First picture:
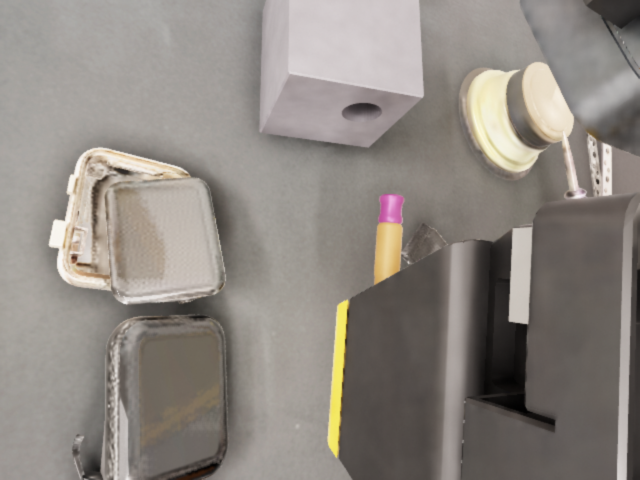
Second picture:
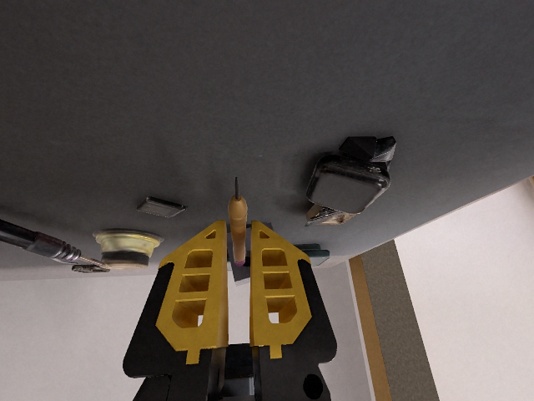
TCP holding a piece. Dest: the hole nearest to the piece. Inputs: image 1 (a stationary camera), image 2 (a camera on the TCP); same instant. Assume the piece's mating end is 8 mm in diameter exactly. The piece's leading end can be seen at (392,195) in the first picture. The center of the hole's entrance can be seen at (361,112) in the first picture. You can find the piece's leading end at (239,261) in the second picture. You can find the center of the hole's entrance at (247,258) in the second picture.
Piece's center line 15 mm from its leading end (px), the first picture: (388,242)
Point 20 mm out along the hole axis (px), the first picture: (362,169)
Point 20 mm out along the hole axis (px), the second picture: (247,253)
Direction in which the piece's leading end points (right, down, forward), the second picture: [-0.09, 0.54, 0.83]
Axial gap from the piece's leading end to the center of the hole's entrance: 30.0 mm
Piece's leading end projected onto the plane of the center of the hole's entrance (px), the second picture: (240,267)
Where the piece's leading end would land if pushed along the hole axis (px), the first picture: (389,108)

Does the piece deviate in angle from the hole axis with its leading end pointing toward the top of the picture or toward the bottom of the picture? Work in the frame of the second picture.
Down

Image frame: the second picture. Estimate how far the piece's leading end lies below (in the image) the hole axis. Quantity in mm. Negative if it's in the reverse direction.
7.3

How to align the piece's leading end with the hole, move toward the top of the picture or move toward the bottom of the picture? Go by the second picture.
Up

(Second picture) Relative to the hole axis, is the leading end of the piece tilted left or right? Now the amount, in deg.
0°

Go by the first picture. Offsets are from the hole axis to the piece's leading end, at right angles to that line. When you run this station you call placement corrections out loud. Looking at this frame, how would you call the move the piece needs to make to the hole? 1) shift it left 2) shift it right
1

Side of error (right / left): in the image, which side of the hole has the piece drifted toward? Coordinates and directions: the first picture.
Right
